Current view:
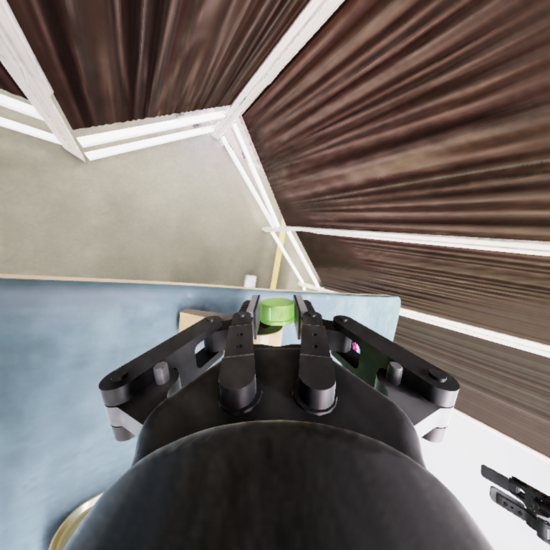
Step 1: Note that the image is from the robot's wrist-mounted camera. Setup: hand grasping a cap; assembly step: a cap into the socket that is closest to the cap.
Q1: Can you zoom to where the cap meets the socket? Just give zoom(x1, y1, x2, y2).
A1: zoom(210, 250, 340, 380)
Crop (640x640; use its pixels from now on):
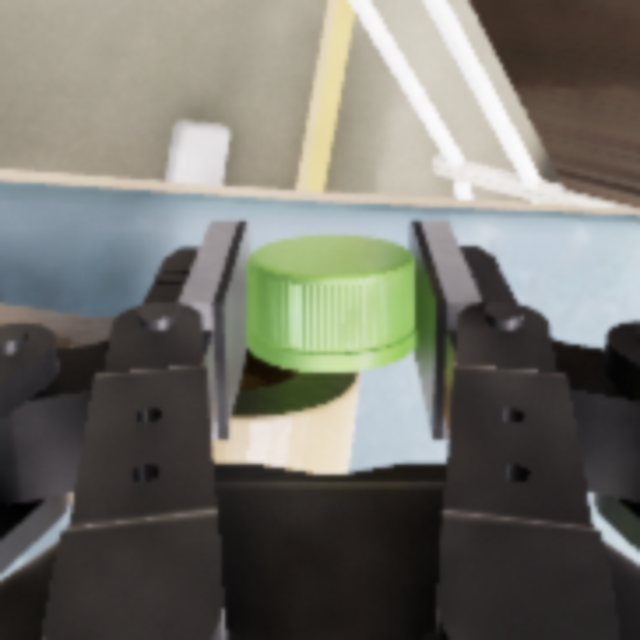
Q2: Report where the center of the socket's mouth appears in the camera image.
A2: [218, 352]
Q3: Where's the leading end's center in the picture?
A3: [331, 339]
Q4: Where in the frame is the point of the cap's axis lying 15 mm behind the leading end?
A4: [331, 257]
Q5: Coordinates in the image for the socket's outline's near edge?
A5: [207, 388]
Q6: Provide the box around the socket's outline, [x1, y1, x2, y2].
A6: [130, 321, 303, 389]
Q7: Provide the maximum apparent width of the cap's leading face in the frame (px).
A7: 170 px
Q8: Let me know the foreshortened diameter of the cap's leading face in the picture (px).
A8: 62 px
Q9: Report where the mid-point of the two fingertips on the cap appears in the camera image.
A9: [329, 284]
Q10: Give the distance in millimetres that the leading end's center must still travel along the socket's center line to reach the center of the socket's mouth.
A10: 5 mm
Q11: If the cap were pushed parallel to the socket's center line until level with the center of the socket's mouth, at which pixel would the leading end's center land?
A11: [328, 367]
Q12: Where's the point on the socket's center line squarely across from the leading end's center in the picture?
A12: [221, 325]
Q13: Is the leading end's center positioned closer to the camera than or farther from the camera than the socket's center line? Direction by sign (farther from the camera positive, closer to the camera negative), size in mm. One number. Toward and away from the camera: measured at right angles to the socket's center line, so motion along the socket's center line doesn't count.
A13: -1
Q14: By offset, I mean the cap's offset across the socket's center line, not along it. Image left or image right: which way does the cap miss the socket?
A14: Image right
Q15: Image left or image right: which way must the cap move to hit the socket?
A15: Image left
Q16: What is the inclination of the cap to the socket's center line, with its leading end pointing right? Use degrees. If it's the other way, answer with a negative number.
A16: 7
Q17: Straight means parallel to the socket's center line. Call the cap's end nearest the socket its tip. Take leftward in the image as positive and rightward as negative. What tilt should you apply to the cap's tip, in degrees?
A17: 7°
